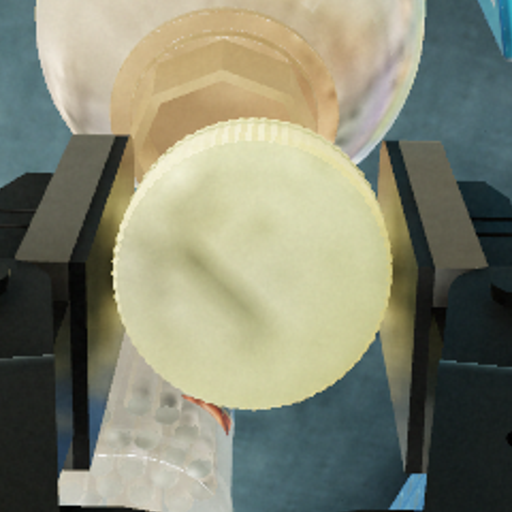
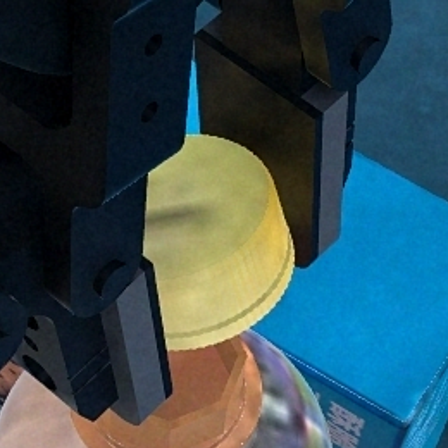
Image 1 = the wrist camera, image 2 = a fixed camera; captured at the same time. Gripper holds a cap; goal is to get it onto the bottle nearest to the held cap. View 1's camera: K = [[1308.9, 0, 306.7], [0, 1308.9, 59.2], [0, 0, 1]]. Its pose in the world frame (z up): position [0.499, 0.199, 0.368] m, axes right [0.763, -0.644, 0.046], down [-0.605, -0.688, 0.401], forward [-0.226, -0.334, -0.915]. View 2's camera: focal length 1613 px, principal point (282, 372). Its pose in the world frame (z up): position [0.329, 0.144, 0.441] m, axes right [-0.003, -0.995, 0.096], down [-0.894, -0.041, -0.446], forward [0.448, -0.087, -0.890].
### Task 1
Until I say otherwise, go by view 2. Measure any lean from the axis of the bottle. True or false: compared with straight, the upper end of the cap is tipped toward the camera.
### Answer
False

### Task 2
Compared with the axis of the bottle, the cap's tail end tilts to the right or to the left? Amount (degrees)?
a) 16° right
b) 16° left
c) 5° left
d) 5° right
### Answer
b

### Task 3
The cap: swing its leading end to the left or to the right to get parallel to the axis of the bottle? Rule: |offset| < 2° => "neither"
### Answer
Left

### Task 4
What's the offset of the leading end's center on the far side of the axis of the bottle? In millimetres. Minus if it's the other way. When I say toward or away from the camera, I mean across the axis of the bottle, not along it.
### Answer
3.0

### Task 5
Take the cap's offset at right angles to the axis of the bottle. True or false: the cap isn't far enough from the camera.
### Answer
False
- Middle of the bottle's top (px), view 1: (222, 158)
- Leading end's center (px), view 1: (254, 248)
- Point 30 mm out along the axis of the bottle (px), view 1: (219, 287)
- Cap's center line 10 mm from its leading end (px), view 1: (254, 267)
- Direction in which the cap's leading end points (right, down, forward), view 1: [-0.04, -0.07, 1.00]
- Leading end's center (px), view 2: (191, 270)
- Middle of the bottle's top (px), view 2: (167, 356)
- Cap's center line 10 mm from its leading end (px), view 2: (176, 222)
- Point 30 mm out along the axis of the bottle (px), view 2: (174, 259)
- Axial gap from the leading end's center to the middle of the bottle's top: 21.9 mm
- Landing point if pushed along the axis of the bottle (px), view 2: (185, 340)
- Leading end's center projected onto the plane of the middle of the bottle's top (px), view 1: (253, 158)
